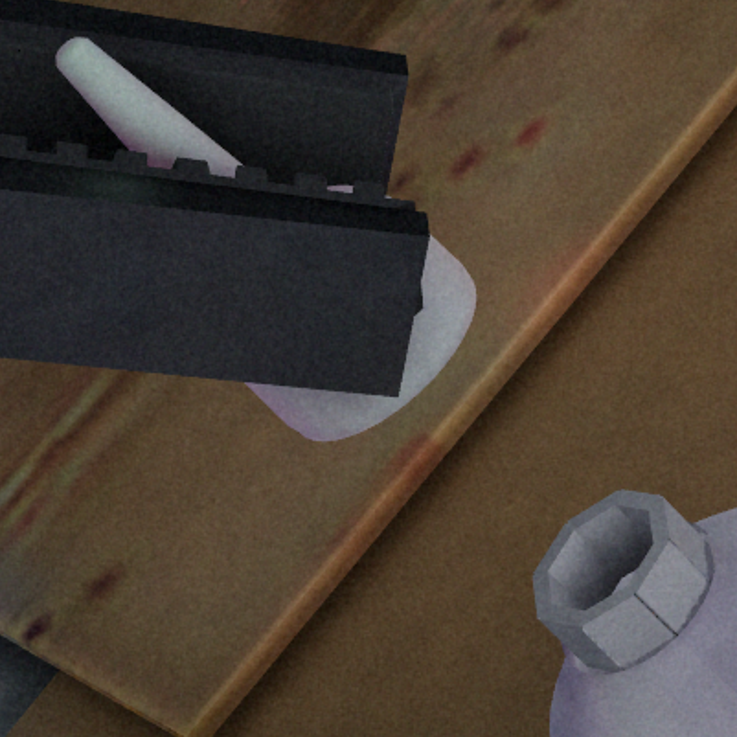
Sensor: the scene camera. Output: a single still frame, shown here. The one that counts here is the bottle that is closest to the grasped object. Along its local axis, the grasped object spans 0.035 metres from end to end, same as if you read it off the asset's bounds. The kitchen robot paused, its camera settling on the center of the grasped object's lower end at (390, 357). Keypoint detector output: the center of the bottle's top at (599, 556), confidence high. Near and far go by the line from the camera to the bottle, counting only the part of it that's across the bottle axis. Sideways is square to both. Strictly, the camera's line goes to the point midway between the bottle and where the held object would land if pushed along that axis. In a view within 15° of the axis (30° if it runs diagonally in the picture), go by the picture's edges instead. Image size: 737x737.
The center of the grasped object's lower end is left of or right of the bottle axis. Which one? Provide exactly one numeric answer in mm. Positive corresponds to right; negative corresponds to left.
-0.8
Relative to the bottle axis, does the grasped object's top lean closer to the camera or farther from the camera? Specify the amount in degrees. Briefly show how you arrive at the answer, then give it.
If it were straight, the grasped object would be seen about 60° from end-on
It's seen about 59° from end-on
Its top leans 60 - 59 = 1° closer to the camera, so its bottom points farther from the camera
=> 1 degree closer
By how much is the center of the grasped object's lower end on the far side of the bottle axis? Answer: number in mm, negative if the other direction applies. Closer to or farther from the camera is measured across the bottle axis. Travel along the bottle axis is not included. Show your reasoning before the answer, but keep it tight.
Bottom at (390, 357), bottle at (599, 556)
Gap along the axis ≈ 22.8 mm
Pushed straight on, it lands at (576, 547)
Its miss has a component of 22.6 px farther from the camera
Scale that way ≈ 7.58 px/mm
Offset = 22.6 / 7.58 = 3.0 mm
=> 3.0
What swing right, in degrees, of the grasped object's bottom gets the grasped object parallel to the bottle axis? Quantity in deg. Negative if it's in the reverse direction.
-1
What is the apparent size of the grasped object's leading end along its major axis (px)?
233
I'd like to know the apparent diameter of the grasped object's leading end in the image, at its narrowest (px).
119
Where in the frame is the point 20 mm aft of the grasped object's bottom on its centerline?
(211, 182)
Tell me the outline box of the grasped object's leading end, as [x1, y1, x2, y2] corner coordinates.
[298, 267, 483, 452]
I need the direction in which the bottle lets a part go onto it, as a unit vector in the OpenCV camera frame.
[0.55, 0.62, 0.56]
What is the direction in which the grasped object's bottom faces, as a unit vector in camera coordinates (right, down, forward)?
[0.56, 0.61, 0.57]
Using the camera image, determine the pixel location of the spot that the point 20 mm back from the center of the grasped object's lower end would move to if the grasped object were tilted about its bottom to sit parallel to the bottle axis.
(213, 178)
